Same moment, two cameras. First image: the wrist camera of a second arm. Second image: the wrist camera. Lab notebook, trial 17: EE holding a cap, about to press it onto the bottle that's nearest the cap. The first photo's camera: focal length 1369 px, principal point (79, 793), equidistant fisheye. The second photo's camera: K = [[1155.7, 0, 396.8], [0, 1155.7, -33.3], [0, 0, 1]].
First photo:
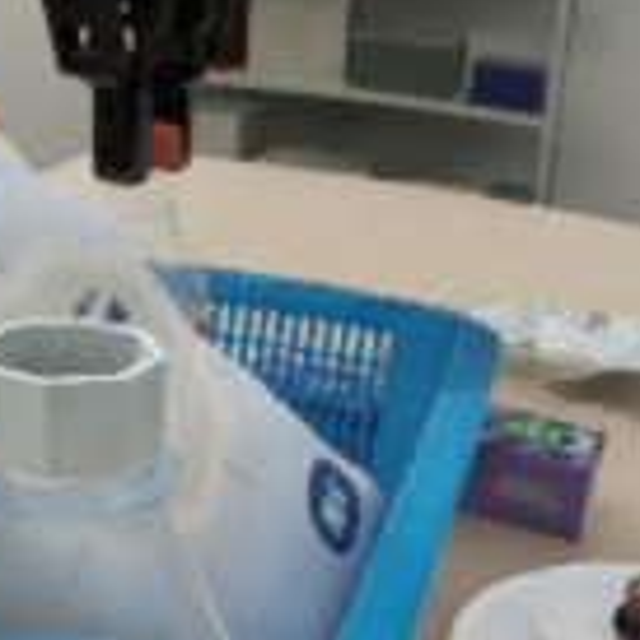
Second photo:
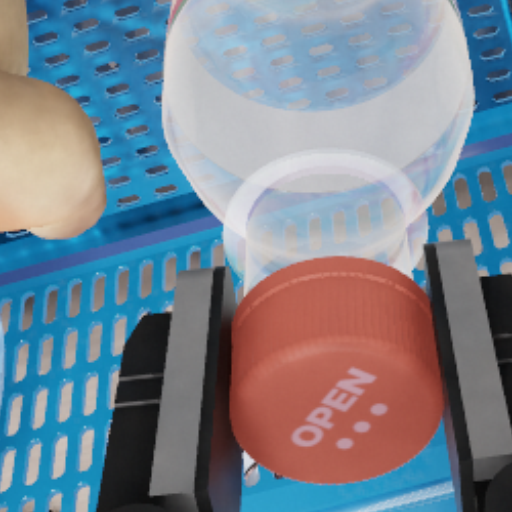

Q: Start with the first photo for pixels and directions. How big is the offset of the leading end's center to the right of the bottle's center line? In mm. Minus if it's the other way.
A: 0.4

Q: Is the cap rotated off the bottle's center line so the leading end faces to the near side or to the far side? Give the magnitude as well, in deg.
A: 1° to the far side
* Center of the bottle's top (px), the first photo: (142, 208)
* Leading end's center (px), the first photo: (145, 162)
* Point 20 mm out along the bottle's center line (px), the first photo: (144, 161)
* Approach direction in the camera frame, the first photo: [-0.02, 0.79, 0.61]
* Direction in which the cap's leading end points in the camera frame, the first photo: [-0.02, 0.78, 0.62]
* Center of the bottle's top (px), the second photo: (326, 235)
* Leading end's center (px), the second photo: (334, 331)
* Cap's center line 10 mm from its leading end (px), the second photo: (336, 388)
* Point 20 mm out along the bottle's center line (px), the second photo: (331, 333)
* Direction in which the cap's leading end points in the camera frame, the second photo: [-0.08, -0.49, 0.87]
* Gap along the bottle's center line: 19.5 mm
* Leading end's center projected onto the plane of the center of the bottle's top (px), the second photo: (328, 236)
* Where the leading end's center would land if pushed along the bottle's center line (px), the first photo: (143, 208)

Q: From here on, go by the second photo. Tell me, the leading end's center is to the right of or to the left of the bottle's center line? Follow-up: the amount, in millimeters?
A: 0.4 mm right

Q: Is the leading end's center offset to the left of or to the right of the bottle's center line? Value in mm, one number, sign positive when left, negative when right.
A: -0.4
